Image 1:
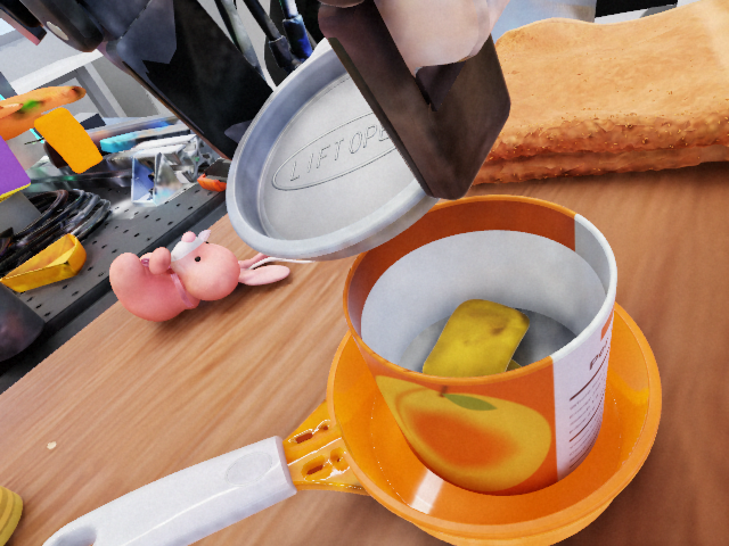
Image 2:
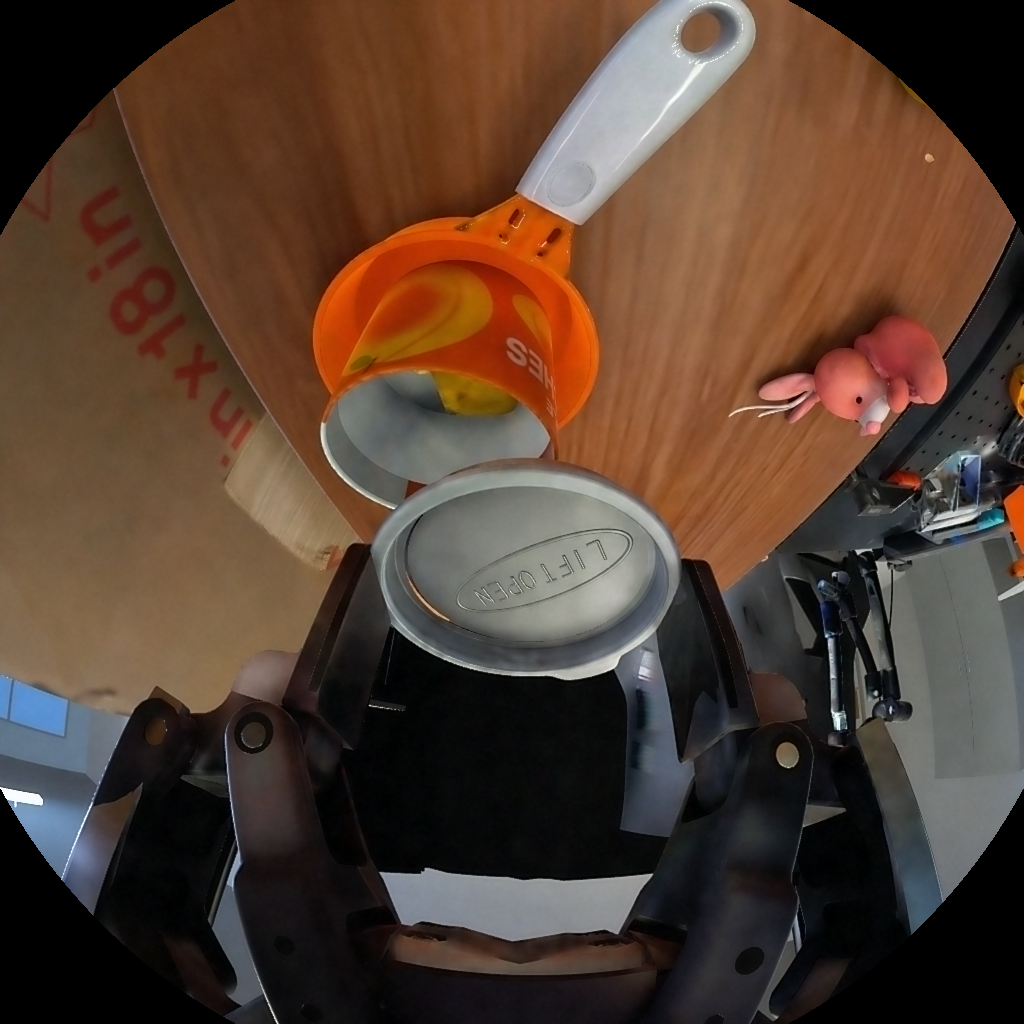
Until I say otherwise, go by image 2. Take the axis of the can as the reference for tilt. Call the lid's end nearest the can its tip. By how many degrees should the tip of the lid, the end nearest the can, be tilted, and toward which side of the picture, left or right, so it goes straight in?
3° to the left

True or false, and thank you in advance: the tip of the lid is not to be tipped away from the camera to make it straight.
True

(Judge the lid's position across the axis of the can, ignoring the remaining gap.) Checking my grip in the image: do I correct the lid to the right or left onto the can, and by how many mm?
Left, 24 mm

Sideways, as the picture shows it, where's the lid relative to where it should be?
Too far right

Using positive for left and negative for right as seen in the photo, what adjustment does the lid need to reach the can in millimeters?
+24 mm
